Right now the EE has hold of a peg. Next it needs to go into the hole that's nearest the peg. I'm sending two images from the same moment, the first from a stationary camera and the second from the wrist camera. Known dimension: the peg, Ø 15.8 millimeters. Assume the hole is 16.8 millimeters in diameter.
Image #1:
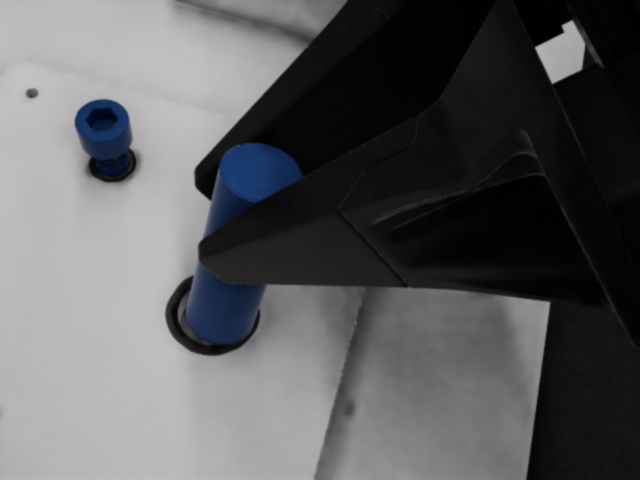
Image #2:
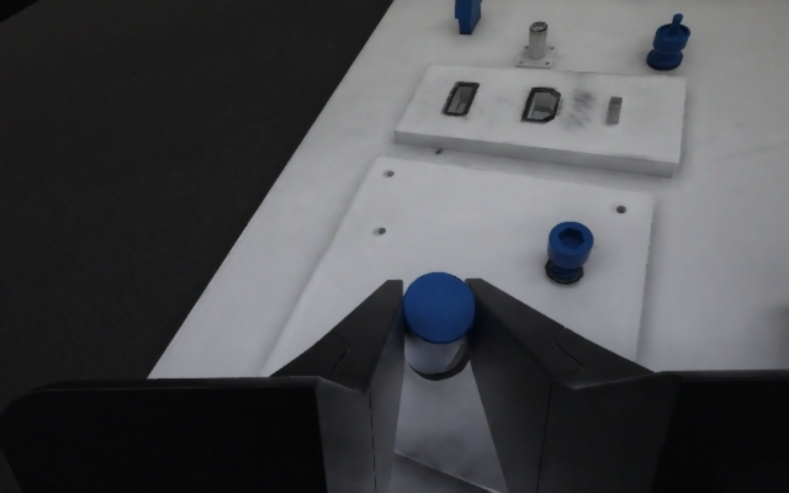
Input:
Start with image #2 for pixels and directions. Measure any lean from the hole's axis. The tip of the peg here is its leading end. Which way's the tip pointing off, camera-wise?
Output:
Away from the camera.
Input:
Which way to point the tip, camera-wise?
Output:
Toward the camera.
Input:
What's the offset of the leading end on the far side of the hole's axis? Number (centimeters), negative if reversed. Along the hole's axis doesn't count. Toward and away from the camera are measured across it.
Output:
-0.1
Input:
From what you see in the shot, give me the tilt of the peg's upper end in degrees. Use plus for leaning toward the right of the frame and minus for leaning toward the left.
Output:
6.5°
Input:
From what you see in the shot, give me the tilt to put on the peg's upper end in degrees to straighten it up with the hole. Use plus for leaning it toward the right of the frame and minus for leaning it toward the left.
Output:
-6.5°
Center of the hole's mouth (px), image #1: (213, 311)
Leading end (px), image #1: (219, 317)
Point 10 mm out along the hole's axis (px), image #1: (212, 294)
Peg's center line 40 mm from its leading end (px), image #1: (252, 204)
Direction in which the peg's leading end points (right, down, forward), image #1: [-0.25, 0.62, 0.74]
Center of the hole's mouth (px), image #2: (437, 346)
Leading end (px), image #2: (428, 348)
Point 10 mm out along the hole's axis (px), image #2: (433, 334)
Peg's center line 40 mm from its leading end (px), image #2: (436, 317)
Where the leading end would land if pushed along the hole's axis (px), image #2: (429, 351)
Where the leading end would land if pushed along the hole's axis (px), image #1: (220, 321)
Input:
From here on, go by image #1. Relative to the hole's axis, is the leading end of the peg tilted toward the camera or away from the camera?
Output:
Toward
